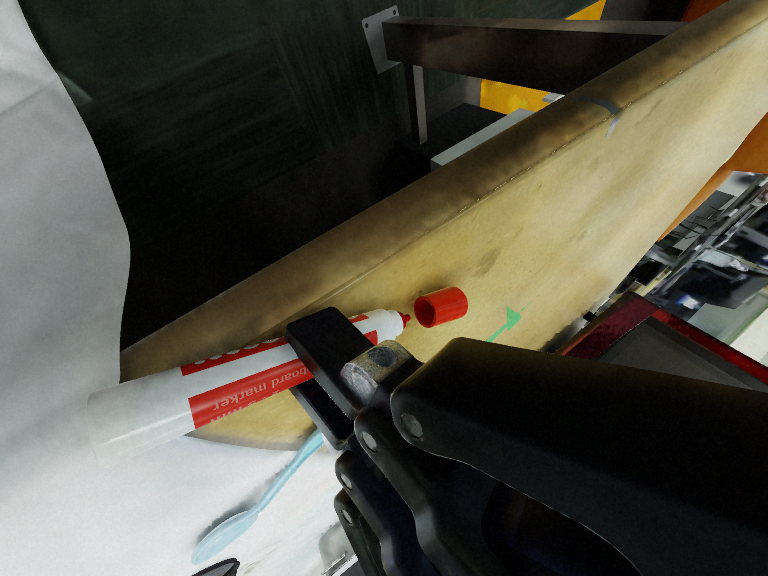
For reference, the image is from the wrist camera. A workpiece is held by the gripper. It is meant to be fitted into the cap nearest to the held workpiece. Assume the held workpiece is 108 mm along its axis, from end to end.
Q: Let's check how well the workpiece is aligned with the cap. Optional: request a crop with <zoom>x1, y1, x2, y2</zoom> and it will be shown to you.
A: <zoom>340, 250, 450, 360</zoom>
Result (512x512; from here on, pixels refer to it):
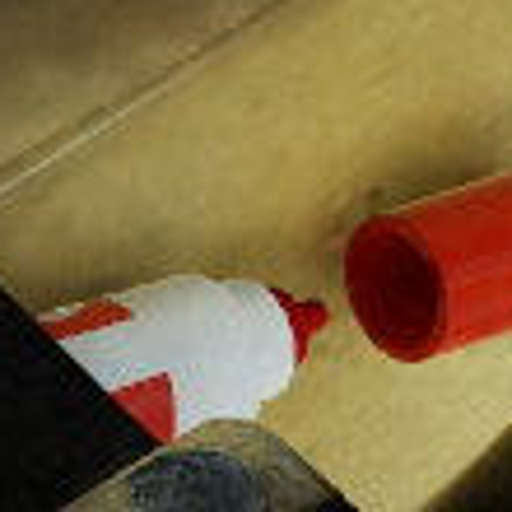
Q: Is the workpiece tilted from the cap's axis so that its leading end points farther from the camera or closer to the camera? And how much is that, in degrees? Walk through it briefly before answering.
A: Leading end at (318, 313)
20 mm back along its center line: (176, 364)
If it were straight, that would be at (163, 364)
The difference has a component of 11.5 px closer to the camera
At about 4.94 px/mm, that's 11.5 / 4.94 = 2.3 mm
Its rear end leans asin(2.3 / 20) = 7° that way, so its leading end points farther from the camera
Answer: farther, 7°
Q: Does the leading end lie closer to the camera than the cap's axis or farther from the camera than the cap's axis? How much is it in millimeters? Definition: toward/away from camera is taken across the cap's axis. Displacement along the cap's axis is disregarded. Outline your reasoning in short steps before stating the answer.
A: Leading end at (318, 313), cap at (392, 289)
Gap along the axis ≈ 7.3 mm
Pushed straight in, it lands at (369, 297)
Its miss has a component of 24.3 px farther from the camera
Scale that way ≈ 5.8 px/mm
Offset = 24.3 / 5.8 = 4.2 mm
Answer: farther, 4.2 mm
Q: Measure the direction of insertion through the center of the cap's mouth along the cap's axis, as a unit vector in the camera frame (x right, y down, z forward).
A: [0.82, -0.19, 0.54]
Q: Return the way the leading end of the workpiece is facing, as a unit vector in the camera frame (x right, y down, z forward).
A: [0.75, -0.18, 0.64]
